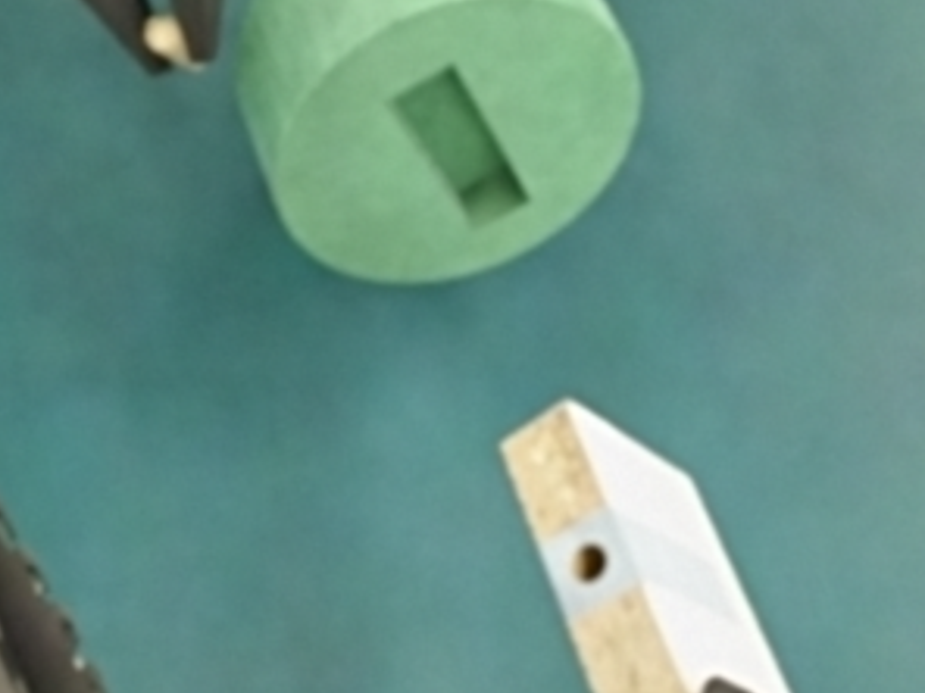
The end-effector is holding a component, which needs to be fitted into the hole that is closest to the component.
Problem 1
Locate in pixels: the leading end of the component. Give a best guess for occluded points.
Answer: (602, 463)

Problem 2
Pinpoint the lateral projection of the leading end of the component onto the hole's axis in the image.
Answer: (602, 459)

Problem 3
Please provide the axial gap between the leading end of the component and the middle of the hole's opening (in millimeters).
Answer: 89.6 mm

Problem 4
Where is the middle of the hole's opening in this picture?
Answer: (464, 155)

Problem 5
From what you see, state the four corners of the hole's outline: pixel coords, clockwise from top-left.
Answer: (382, 101), (453, 62), (532, 201), (473, 233)

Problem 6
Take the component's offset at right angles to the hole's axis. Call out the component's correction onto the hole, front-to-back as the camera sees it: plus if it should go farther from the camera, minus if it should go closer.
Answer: -1.7 mm

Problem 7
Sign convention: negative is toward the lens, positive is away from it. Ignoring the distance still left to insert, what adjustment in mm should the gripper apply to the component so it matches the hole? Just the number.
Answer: -1.7

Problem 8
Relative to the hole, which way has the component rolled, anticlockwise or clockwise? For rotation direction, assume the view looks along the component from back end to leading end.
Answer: anticlockwise

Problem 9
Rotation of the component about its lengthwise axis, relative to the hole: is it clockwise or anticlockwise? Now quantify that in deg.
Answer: anticlockwise, 14°

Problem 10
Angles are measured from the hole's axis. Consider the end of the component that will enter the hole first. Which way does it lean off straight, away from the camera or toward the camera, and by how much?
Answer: Away from the camera, 4°

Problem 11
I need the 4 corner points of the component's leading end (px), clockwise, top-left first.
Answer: (502, 444), (567, 400), (687, 479), (630, 514)

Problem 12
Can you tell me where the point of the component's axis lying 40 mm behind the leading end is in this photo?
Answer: (670, 625)

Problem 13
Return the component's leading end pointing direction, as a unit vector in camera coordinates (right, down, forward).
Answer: [-0.33, -0.82, 0.46]

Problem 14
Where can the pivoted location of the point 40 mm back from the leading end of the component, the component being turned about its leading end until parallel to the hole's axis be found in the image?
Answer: (676, 628)

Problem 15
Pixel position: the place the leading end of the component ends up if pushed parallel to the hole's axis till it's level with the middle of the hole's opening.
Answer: (464, 160)
